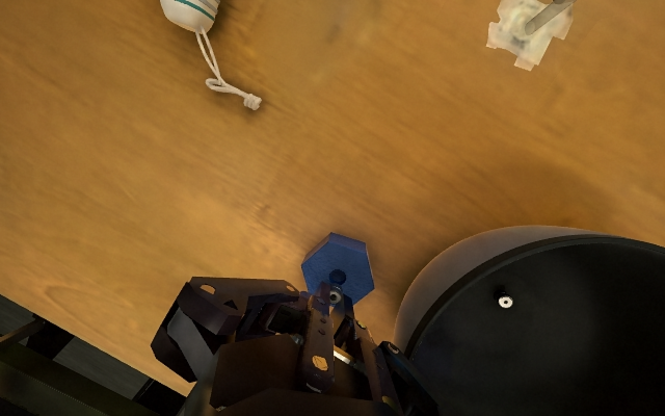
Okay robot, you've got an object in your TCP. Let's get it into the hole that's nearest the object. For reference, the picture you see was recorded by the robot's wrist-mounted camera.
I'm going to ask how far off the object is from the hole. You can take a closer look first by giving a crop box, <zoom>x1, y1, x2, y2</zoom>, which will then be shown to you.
<zoom>280, 220, 390, 330</zoom>
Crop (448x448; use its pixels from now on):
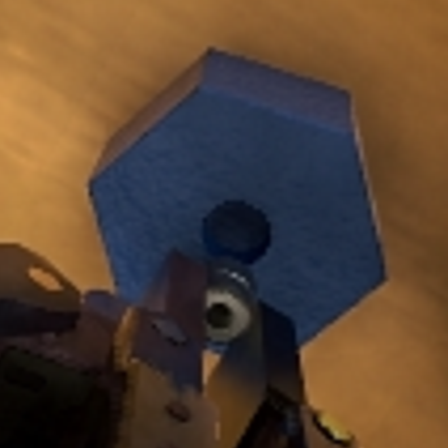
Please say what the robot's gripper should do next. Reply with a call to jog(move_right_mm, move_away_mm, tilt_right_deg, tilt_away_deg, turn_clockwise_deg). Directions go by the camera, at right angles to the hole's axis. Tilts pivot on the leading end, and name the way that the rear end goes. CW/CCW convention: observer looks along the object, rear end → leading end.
jog(0.6, -3.3, 1, 0, 0)
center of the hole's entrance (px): (236, 233)
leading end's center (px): (225, 284)
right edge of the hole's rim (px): (271, 239)
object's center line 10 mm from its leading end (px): (219, 316)
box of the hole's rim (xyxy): [201, 200, 271, 266]
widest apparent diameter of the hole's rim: 71 px
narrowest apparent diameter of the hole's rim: 65 px
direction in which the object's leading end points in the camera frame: [0.10, -0.22, 0.97]
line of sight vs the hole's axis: 28°
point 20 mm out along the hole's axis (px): (227, 291)
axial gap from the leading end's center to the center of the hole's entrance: 13 mm
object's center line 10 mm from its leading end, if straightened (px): (220, 316)
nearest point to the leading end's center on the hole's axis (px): (231, 268)
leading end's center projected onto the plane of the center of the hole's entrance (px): (230, 249)
